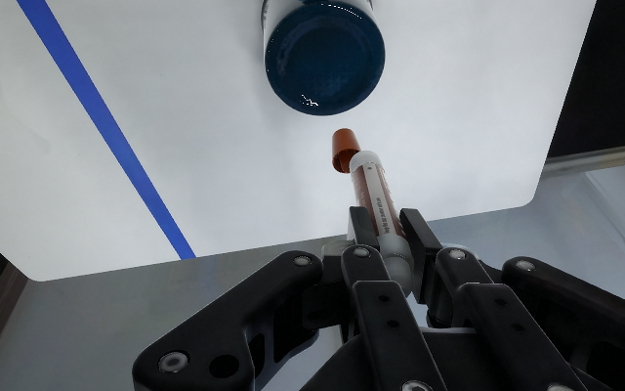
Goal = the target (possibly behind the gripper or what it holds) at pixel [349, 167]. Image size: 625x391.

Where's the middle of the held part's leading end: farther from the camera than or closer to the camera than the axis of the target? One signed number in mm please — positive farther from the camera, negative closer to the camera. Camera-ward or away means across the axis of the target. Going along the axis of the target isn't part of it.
-1.6
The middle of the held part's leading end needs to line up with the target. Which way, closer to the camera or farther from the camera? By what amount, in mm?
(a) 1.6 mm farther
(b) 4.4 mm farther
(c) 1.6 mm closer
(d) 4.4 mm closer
a
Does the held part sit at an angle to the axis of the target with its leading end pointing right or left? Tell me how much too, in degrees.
0°
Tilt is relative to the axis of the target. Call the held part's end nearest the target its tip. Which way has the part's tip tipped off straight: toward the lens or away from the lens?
Away from the lens, by 16°.
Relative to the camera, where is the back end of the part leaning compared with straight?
Toward the camera
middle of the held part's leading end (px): [365, 164]
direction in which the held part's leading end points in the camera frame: [0.01, -0.48, 0.88]
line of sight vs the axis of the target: 41°
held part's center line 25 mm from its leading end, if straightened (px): [372, 196]
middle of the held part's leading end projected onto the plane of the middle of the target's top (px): [364, 162]
